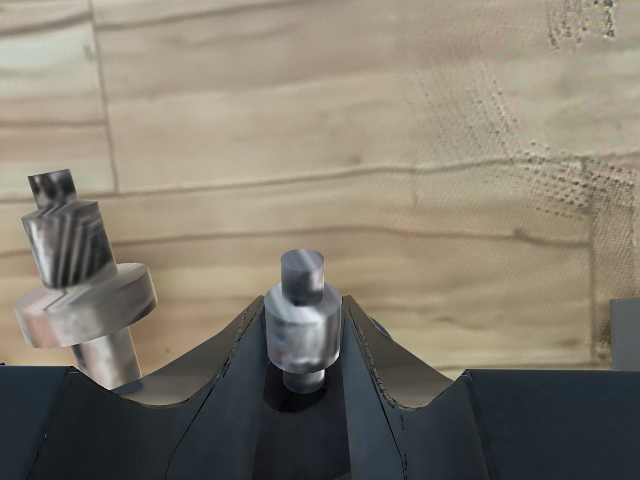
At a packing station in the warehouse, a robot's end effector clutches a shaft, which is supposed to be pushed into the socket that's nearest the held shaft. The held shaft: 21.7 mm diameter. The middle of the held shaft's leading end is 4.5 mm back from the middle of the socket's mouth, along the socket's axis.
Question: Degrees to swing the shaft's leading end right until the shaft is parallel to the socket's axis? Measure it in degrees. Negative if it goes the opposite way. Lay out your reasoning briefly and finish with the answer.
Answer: Leading end at (303, 378)
30 mm back along its center line: (302, 299)
If it were straight, that would be at (281, 314)
The difference has a component of 25.9 px right
At about 3.58 px/mm, that's 25.9 / 3.58 = 7.2 mm
Its rear end leans asin(7.2 / 30) = 14° that way, so its leading end points left
Answer: 14
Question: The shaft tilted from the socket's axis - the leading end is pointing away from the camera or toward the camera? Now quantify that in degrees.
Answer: 7° toward
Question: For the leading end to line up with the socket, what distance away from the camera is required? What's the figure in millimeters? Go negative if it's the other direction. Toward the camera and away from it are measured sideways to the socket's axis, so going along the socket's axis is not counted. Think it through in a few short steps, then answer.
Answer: Leading end at (303, 378), socket at (295, 379)
Gap along the axis ≈ 4.5 mm
Pushed straight in, it lands at (306, 386)
Its miss has a component of 11.1 px toward the camera
Scale that way ≈ 2.55 px/mm
Offset = 11.1 / 2.55 = 4.4 mm
Answer: 4.4
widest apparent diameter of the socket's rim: 74 px
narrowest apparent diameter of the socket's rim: 59 px
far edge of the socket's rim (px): (285, 352)
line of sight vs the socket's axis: 38°
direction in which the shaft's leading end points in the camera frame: [0.00, 0.88, 0.47]
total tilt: 16°
